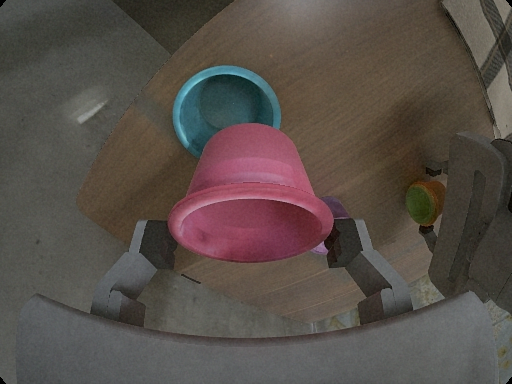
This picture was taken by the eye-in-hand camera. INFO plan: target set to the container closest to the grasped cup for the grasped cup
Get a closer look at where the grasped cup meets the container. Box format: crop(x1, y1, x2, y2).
crop(160, 40, 400, 280)
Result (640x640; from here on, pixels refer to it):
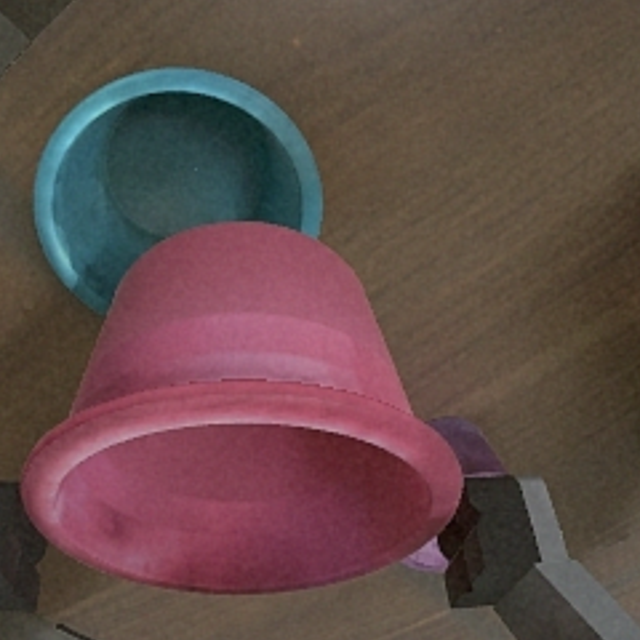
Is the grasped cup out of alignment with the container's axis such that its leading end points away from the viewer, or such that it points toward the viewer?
toward
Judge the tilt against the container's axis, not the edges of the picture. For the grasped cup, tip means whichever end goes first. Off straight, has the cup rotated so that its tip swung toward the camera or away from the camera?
Toward the camera
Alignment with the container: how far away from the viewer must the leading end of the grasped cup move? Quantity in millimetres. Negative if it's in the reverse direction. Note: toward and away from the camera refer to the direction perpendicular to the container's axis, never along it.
-7.2
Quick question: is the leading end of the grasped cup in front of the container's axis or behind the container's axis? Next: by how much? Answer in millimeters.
behind, 7.2 mm
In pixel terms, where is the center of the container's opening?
(174, 216)
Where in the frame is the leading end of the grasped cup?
(240, 321)
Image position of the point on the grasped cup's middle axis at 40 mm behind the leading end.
(241, 496)
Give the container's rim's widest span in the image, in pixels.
251 px
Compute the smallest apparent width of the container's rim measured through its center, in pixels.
230 px
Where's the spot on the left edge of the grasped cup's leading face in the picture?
(113, 313)
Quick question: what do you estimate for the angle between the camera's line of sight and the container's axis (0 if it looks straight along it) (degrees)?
22°
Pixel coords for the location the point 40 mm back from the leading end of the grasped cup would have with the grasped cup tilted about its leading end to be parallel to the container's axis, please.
(243, 463)
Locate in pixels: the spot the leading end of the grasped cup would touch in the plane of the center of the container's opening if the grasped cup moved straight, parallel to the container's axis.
(238, 247)
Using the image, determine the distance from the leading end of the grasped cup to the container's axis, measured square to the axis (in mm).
18.5 mm
